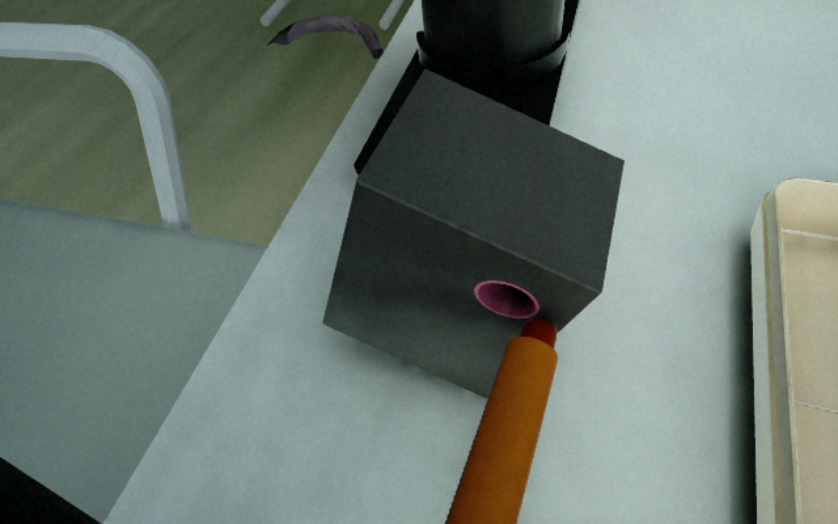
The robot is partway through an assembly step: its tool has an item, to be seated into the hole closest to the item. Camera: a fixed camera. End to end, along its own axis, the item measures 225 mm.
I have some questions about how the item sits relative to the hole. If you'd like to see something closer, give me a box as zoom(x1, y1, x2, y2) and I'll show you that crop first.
zoom(410, 250, 670, 510)
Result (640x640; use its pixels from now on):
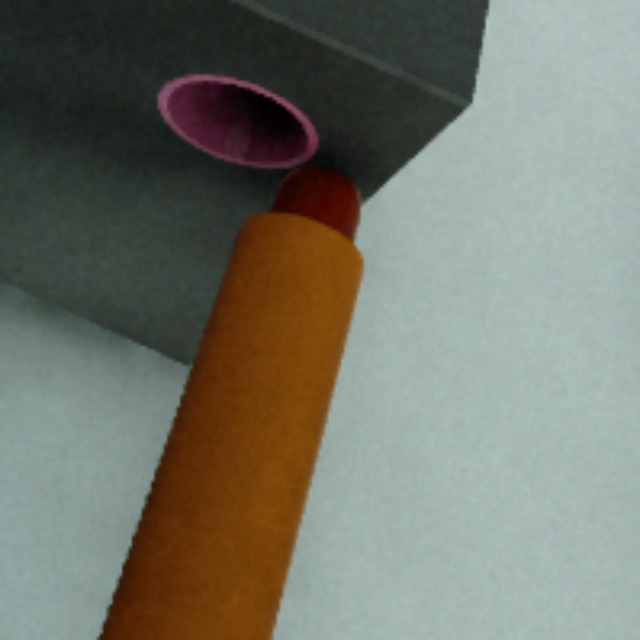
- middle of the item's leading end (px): (325, 183)
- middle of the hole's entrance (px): (236, 123)
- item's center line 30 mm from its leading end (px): (229, 493)
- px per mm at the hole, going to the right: 12.0
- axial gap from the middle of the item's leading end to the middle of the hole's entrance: 1 mm
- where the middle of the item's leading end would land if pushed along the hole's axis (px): (327, 173)
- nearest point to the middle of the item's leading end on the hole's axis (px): (233, 133)
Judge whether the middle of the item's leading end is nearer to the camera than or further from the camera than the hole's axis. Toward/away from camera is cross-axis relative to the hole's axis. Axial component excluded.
further
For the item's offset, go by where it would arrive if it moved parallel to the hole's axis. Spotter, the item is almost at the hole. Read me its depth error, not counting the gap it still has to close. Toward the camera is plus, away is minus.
-4 mm
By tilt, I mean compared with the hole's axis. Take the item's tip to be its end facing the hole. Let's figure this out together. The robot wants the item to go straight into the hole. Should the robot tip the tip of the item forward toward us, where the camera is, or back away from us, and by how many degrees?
Forward toward us, 8 degrees.
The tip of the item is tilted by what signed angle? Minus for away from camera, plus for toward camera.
-8°
